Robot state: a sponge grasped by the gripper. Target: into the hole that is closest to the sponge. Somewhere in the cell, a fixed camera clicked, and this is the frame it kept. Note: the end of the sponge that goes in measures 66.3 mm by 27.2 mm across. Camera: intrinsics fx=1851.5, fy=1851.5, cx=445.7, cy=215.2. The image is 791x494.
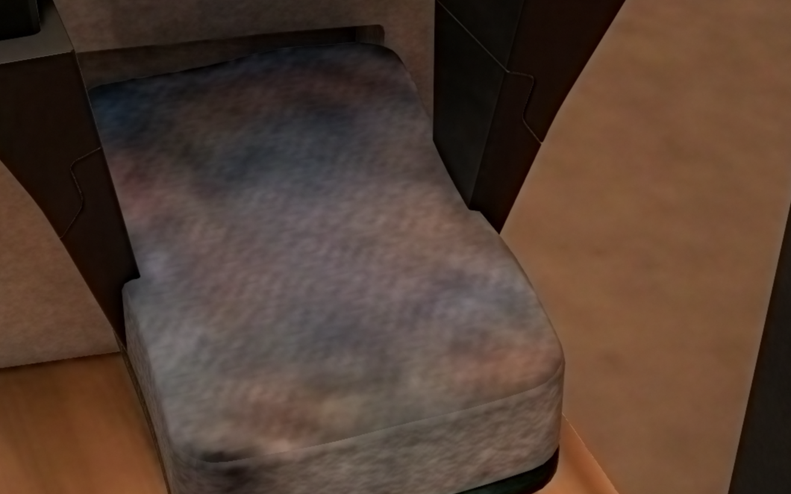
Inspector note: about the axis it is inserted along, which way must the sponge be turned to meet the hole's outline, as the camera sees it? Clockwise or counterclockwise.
clockwise

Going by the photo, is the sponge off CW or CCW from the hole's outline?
It's off 5° CCW.

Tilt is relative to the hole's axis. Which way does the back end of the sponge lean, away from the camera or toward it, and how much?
Away from the camera, 3 degrees.

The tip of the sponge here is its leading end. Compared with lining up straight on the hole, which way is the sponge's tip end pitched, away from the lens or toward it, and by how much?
Toward the lens, 3°

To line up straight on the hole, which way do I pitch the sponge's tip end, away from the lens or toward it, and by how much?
Away from the lens, 3°
